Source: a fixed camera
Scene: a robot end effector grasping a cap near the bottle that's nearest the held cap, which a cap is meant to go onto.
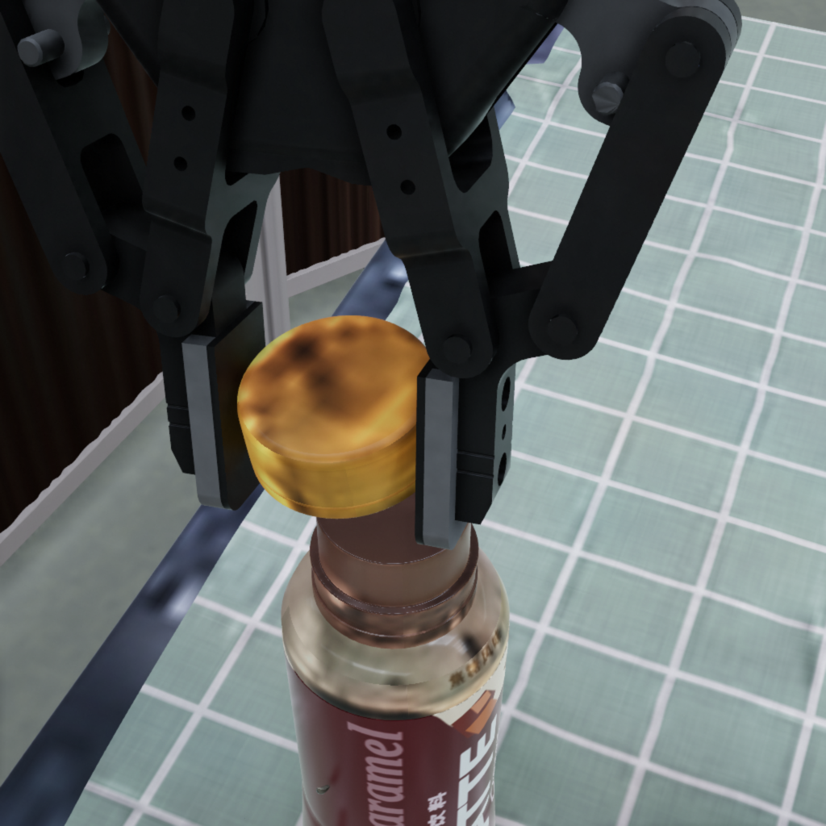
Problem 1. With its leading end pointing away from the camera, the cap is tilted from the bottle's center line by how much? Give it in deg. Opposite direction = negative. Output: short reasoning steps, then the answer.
If it were straight, the cap would be seen about 44° from end-on
It's seen about 41° from end-on
Its upper end leans 44 - 41 = 3° toward the camera, so its leading end points away from the camera
Answer: 3

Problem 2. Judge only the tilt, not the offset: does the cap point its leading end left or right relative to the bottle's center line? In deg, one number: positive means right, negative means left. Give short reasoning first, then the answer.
Leading end at (349, 439)
10 mm back along its center line: (341, 406)
If it were straight, that would be at (347, 403)
The difference has a component of 6.6 px left
At about 5.16 px/mm, that's 6.6 / 5.16 = 1.3 mm
Its upper end leans asin(1.3 / 10) = 7° that way, so its leading end points right
Answer: 7

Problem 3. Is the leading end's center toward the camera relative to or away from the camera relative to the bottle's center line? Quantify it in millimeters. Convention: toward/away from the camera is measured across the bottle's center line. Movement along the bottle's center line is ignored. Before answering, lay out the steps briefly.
Leading end at (349, 439), bottle at (393, 502)
Gap along the axis ≈ 29.5 mm
Pushed straight on, it lands at (352, 534)
Its miss has a component of 30.9 px toward the camera
Scale that way ≈ 3.5 px/mm
Offset = 30.9 / 3.5 = 8.8 mm
Answer: toward, 8.8 mm
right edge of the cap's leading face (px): (448, 429)
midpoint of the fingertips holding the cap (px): (339, 481)
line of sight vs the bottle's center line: 41°
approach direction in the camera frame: [-0.01, 0.71, 0.70]
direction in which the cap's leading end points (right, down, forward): [0.11, 0.65, 0.75]
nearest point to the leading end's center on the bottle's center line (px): (393, 407)
